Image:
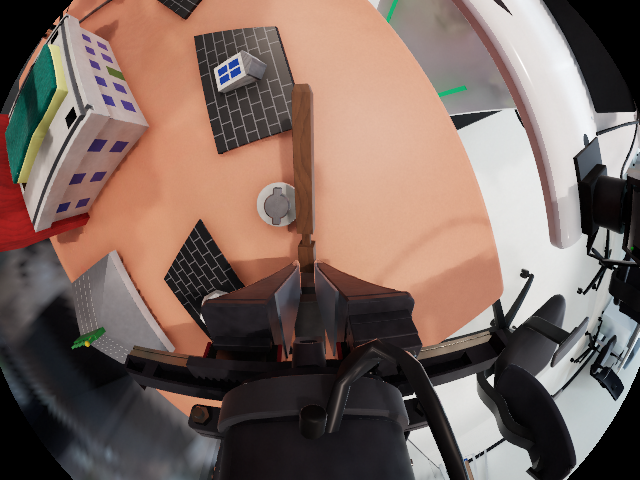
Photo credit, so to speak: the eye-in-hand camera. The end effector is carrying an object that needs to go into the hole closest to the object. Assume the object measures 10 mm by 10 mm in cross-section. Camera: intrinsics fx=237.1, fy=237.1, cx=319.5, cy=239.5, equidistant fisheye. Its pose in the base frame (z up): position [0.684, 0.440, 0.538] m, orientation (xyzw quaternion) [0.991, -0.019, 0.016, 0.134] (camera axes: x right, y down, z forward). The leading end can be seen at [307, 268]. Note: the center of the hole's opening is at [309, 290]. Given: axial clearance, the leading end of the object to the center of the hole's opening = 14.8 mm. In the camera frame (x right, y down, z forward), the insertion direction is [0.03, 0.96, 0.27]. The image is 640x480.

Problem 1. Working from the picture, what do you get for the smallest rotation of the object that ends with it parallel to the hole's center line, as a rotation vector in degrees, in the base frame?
[-13, 0, 1]
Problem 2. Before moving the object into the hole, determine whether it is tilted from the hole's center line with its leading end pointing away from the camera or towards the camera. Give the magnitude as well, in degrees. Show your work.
If it were straight, the object would be seen about 68° from end-on
It's seen about 55° from end-on
Its rear end leans 68 - 55 = 13° towards the camera, so its leading end points away from the camera
So: 13° away
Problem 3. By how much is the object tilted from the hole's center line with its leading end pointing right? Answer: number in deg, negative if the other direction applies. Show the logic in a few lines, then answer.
Leading end at [307, 268]
50 mm back along its center line: [305, 197]
If it were straight, that would be at [304, 194]
The difference has a component of 0.7 px right
At about 1.65 px/mm, that's 0.7 / 1.65 = 0.4 mm
Its rear end leans asin(0.4 / 50) = 0° that way
So: 0
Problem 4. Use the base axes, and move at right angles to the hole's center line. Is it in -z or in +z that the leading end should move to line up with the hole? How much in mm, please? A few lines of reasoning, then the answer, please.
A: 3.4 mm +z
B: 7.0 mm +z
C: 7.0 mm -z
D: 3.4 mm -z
Move right ≈ -0.1 mm, along [1.00, 0.00, -0.03]
Move away from the camera ≈ -3.4 mm, along [-0.03, 0.00, -1.00]
z: -0.1 × -0.03 + -3.4 × -1.0 = 3.4 mm
So: A
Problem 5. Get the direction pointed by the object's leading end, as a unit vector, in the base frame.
[-0.02, -0.98, -0.22]
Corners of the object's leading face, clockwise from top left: [302, 264], [316, 265], [314, 273], [299, 272]
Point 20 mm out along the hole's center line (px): [307, 263]
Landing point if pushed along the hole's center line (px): [309, 288]
